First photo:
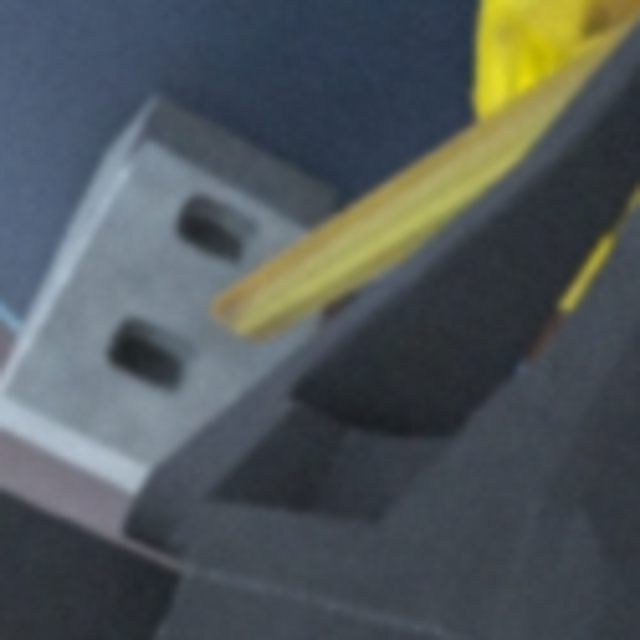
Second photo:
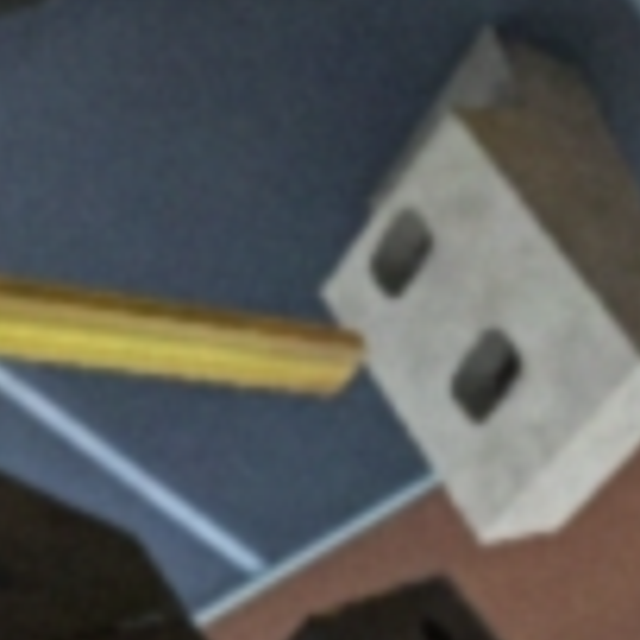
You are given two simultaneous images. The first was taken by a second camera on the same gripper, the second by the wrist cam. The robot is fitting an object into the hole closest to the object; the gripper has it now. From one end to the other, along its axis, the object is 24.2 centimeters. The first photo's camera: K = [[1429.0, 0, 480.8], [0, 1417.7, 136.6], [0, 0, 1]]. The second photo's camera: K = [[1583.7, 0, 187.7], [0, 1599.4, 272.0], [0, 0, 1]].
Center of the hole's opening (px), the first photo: x=154, y=354
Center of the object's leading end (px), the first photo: x=240, y=318
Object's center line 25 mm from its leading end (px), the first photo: x=318, y=268
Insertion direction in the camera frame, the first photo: [-0.45, 0.34, 0.82]
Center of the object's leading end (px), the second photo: x=344, y=363
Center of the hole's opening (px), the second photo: x=485, y=375
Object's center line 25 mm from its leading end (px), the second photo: x=208, y=345
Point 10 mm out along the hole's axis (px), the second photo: x=441, y=379
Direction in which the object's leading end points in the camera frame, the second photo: [0.79, 0.13, 0.61]
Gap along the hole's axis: 33 mm
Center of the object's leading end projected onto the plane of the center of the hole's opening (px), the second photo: x=499, y=351
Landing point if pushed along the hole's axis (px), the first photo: x=180, y=363
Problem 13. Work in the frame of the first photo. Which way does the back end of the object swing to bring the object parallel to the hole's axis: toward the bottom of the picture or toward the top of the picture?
Down
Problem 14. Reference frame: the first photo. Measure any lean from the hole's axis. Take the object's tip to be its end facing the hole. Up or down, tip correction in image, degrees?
Up 4°
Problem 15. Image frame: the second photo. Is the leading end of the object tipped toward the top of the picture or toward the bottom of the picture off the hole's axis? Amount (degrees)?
Down, 9°
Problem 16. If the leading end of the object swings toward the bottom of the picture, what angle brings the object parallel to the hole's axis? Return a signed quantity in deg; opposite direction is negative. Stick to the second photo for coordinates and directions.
-9
